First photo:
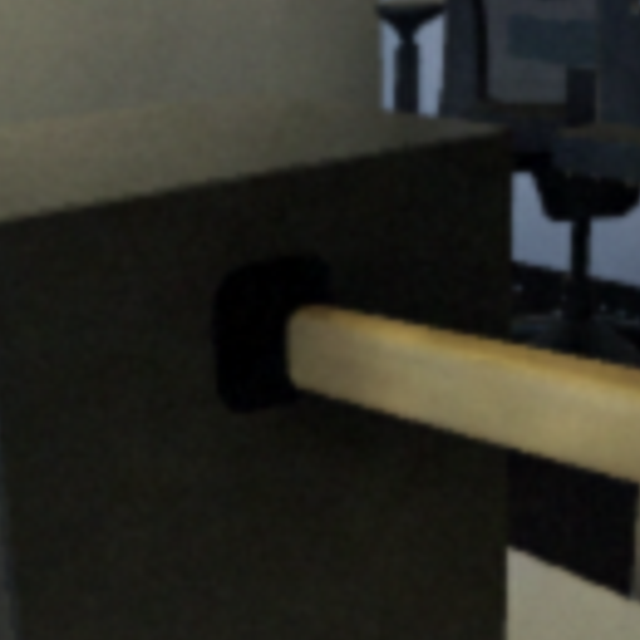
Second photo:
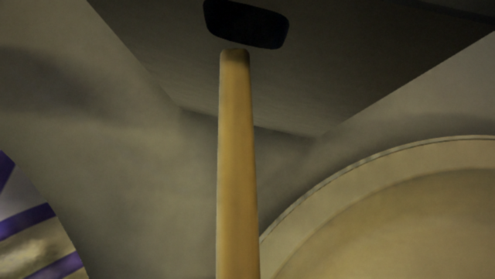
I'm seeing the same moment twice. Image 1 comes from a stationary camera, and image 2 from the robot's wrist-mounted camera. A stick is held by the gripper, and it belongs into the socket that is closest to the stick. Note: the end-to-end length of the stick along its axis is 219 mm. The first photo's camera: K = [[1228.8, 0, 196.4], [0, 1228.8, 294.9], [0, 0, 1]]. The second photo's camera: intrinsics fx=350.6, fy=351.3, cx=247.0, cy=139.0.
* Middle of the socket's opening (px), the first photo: (275, 332)
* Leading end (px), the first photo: (302, 344)
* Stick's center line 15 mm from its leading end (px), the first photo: (504, 393)
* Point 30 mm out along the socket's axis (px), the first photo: (631, 481)
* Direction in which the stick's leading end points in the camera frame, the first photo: [-0.71, -0.16, 0.69]
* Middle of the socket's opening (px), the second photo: (245, 26)
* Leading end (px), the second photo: (234, 55)
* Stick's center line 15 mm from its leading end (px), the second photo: (236, 188)
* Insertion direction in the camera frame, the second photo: [0.22, -0.97, 0.12]
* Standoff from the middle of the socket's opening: 3.7 mm
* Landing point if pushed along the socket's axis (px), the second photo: (242, 25)
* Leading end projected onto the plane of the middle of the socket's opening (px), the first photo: (270, 331)
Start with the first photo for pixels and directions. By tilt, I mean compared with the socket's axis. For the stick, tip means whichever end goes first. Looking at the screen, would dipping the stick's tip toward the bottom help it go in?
No
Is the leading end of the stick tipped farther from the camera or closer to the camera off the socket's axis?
Closer
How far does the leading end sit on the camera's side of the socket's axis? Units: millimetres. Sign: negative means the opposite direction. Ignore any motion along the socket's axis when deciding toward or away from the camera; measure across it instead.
0.4
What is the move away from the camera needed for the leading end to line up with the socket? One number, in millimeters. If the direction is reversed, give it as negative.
0.4
